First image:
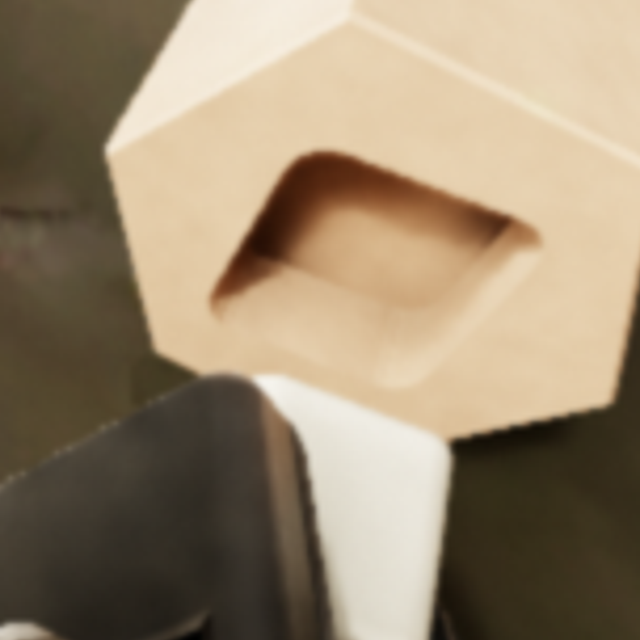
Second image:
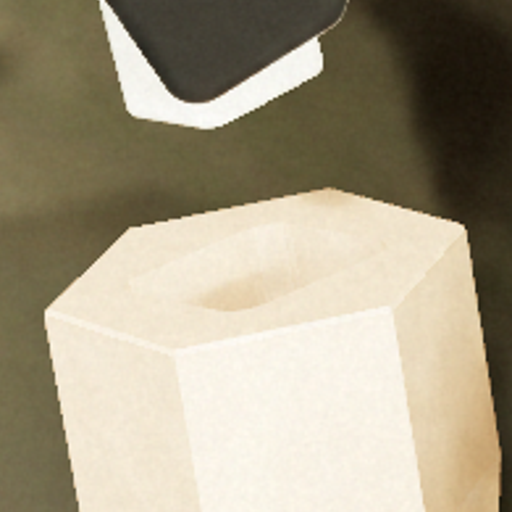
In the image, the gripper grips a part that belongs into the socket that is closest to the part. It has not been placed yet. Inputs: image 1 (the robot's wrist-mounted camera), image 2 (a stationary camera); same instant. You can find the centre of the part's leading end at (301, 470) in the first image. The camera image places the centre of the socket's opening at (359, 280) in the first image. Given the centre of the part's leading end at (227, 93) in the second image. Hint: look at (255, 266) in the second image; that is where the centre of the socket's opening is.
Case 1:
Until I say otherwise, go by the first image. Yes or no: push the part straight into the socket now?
No. Tilt the part's tail end 5.5° to the far side, pivoting on its leading end. Then guide it straight in.
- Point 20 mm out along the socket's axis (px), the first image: (304, 471)
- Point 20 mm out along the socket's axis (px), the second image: (226, 93)
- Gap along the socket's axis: 20.0 mm
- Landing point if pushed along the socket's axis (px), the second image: (256, 266)
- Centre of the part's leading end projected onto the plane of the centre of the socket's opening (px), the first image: (357, 279)
